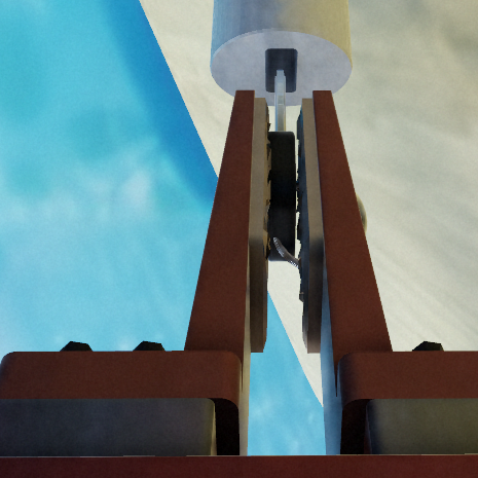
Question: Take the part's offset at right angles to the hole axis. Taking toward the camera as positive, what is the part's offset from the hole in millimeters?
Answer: 0.6 mm

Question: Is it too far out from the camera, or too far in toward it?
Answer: Too far in toward the camera, 0.6 mm.

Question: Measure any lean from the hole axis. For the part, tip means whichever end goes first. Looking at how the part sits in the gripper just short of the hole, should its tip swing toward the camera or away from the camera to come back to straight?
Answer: Its tip should swing 19° toward the camera.

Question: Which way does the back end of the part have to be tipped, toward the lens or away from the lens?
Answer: Away from the lens
